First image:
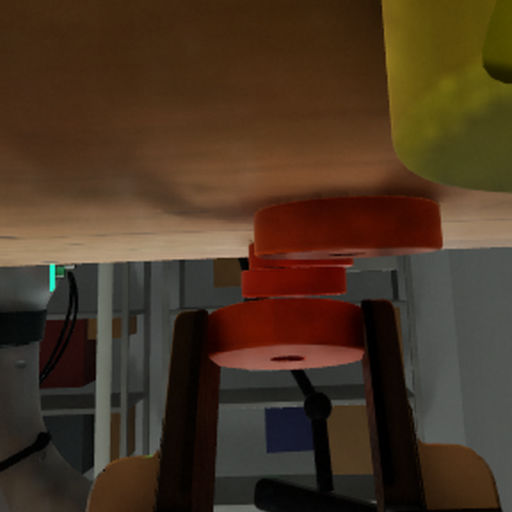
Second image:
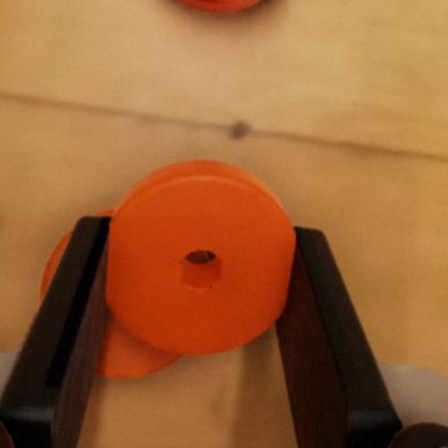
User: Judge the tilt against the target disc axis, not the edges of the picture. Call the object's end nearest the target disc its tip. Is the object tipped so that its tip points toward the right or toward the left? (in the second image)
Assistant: Its tip points toward the right.
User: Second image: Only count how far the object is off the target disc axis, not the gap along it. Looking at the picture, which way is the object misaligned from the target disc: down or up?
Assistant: Up
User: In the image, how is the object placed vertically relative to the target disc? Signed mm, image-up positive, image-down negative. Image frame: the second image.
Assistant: +12.8 mm
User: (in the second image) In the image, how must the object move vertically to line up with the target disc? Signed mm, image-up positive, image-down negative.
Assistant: -12.8 mm
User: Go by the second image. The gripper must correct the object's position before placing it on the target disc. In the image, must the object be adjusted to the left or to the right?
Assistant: To the left
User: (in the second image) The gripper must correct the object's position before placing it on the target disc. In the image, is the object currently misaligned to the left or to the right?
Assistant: To the right
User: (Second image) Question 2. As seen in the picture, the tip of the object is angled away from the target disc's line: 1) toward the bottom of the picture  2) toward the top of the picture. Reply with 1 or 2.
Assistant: 2
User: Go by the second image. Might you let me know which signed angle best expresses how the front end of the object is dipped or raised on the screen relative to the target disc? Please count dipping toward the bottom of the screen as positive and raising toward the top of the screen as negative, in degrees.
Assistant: -15°
